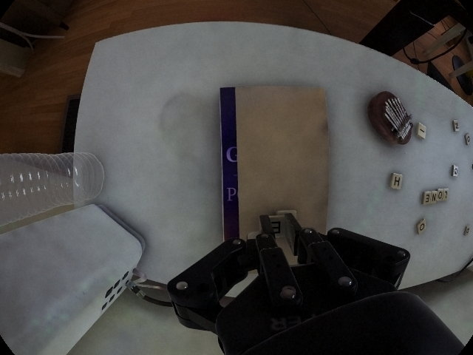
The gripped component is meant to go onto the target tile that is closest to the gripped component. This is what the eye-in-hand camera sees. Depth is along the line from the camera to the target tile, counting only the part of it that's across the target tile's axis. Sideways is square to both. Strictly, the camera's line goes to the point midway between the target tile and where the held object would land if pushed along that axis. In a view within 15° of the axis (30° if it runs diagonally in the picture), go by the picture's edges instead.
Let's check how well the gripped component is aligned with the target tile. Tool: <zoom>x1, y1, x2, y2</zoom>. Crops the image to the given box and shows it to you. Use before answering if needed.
<zoom>210, 160, 310, 260</zoom>
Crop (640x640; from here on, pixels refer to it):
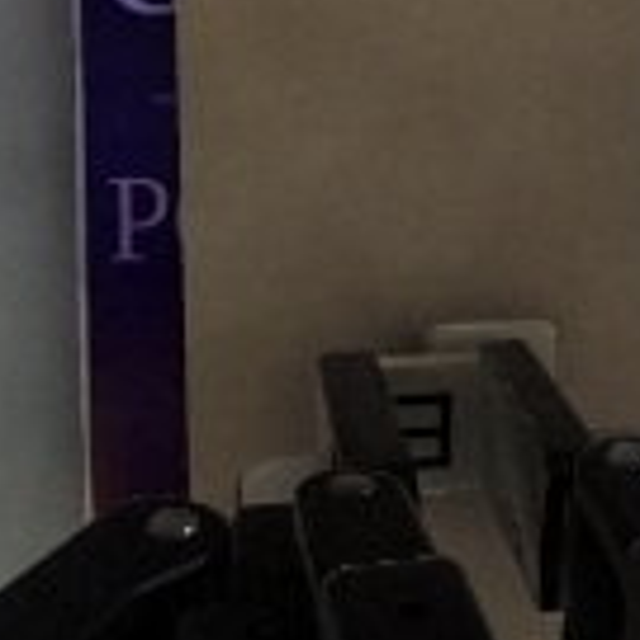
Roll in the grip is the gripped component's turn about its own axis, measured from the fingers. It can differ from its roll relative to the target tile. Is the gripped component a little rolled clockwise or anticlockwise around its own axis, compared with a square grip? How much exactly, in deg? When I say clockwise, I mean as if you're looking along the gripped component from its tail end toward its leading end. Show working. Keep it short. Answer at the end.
Across its leading end, its midline runs from (348, 423) to (483, 415)
Square in the fingers, that would run from (348, 425) to (483, 413)
So it's rolled about 2° clockwise
Answer: Clockwise, 2 deg
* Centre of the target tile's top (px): (491, 390)
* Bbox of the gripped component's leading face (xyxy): [348, 350, 484, 486]
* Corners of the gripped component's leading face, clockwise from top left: (348, 358), (484, 350), (481, 477), (348, 486)
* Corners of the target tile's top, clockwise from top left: (428, 330), (557, 325), (551, 447), (425, 453)
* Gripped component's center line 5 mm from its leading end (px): (423, 431)
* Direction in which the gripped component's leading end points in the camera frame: [0.01, -0.08, 1.00]
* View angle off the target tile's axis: 21 deg
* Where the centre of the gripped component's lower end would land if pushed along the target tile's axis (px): (409, 398)
